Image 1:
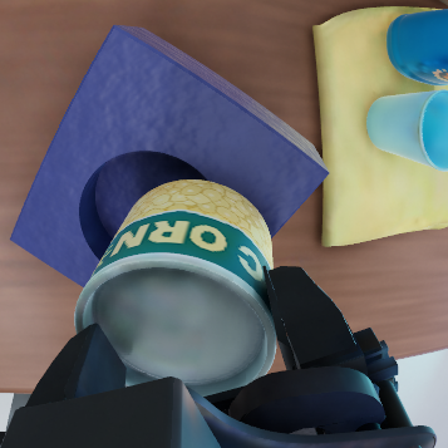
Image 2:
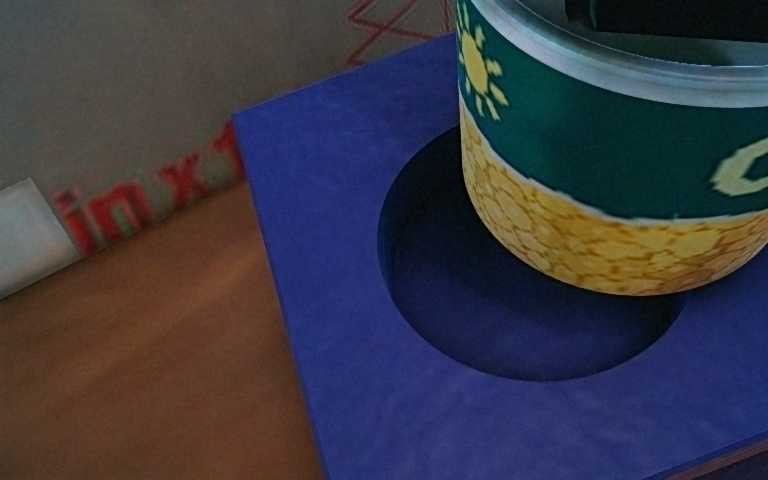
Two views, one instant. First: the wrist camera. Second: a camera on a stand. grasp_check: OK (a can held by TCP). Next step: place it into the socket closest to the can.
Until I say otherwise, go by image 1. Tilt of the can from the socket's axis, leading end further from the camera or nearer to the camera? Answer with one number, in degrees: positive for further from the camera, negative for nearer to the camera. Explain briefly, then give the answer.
Leading end at x=195, y=249
50 mm back along its center line: x=176, y=328
If it were straight, that would be at x=176, y=325
The difference has a component of 3.1 px further from the camera
At about 2.27 px/mm, that's 3.1 / 2.27 = 1.4 mm
Its tail end leans asin(1.4 / 50) = 2° that way, so its leading end points nearer to the camera
So: -2

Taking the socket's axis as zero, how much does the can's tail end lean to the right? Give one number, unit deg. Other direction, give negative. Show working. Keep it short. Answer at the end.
Leading end at x=195, y=249
50 mm back along its center line: x=176, y=328
If it were straight, that would be at x=176, y=325
The difference has a component of 1.9 px to the right
At about 3.05 px/mm, that's 1.9 / 3.05 = 0.6 mm
Its tail end leans asin(0.6 / 50) = 1° that way, so its leading end points to the left
So: +1

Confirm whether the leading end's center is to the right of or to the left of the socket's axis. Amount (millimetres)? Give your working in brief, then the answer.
Leading end at x=195, y=249, socket at x=149, y=224
Gap along the axis ≈ 5.8 mm
Pushed straight in, it lands at x=197, y=242
Its miss has a component of 51.7 px to the right
Scale that way ≈ 2.27 px/mm
Offset = 51.7 / 2.27 = 22.8 mm
So: 22.8 mm right
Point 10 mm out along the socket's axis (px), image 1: x=143, y=234
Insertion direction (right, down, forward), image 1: [0.17, -0.51, 0.84]
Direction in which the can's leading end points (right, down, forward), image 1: [0.16, -0.54, 0.83]
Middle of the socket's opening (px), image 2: x=529, y=228
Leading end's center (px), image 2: x=616, y=157
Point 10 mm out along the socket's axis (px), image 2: x=531, y=202
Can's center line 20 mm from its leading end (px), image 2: x=637, y=91
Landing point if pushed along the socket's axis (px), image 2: x=612, y=173

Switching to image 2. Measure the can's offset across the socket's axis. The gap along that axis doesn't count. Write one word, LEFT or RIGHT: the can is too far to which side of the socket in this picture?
RIGHT

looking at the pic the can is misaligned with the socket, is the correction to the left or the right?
to the left

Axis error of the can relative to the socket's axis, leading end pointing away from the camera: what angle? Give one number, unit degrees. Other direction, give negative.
0
